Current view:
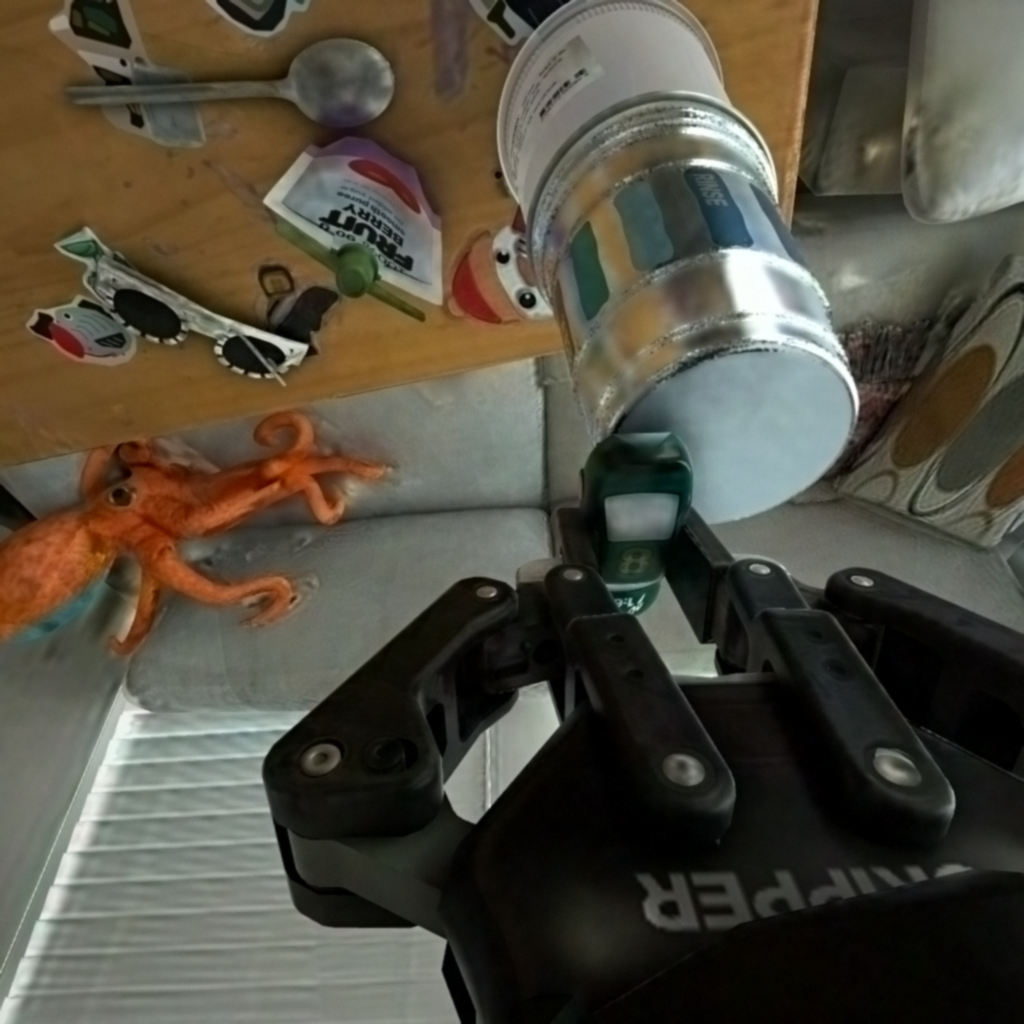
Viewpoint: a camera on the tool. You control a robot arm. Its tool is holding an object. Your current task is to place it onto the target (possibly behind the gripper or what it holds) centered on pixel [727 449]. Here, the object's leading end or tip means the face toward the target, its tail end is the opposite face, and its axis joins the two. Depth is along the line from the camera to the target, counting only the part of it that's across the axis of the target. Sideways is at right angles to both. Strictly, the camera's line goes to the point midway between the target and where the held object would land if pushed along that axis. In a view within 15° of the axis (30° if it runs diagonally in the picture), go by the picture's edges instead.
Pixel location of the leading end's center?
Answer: (619, 522)

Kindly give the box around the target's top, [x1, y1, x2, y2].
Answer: [605, 343, 861, 527]

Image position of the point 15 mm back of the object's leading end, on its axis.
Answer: (627, 565)

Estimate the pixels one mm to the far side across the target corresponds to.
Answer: 2.6

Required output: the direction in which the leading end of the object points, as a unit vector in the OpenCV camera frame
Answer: [-0.03, -0.77, 0.64]

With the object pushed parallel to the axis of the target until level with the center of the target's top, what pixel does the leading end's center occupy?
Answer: (617, 510)

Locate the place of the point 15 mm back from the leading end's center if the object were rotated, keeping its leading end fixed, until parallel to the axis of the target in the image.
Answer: (627, 564)

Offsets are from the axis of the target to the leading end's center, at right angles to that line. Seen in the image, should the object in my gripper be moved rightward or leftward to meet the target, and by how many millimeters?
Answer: Rightward, 32.8 mm

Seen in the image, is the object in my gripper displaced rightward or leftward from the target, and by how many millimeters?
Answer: Leftward, 32.8 mm

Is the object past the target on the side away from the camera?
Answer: Yes

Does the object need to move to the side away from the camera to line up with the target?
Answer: No

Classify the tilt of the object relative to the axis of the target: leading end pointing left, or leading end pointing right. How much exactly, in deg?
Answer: 0 deg

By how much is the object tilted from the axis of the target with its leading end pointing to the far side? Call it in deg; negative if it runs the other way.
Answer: -1
